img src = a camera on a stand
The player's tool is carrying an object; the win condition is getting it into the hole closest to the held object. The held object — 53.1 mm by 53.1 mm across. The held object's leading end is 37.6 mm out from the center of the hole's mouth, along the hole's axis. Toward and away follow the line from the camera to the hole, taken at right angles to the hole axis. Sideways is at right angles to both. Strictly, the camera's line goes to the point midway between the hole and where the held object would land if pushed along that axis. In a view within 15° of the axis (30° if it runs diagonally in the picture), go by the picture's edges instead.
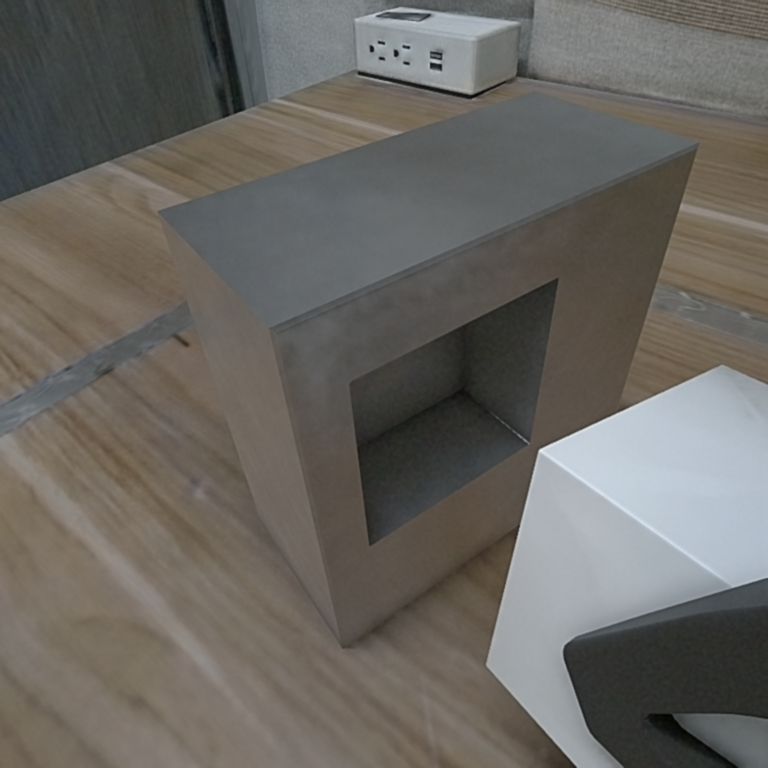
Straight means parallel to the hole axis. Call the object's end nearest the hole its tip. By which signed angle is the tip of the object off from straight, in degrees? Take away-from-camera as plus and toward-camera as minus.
+4°

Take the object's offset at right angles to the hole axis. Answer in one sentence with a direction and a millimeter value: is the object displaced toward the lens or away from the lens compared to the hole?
It is displaced 1 mm away from the lens.

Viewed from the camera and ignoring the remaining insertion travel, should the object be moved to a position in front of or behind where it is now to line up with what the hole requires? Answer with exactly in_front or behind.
in_front

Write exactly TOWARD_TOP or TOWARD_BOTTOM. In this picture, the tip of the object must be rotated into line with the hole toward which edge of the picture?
TOWARD_TOP

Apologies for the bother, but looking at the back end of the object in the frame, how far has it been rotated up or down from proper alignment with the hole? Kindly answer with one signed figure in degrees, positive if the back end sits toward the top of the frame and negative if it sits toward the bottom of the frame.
+4°

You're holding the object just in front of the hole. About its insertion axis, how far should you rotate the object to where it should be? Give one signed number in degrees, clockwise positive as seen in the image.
-12°

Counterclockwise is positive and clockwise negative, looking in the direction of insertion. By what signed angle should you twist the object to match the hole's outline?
+12°

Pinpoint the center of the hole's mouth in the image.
[458, 419]

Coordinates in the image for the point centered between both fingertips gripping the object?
[678, 604]

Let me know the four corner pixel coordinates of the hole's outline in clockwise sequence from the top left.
[348, 382], [559, 276], [530, 443], [369, 546]

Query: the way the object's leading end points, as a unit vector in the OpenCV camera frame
[-0.58, -0.45, 0.68]

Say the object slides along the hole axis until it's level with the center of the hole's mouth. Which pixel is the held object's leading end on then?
[474, 406]
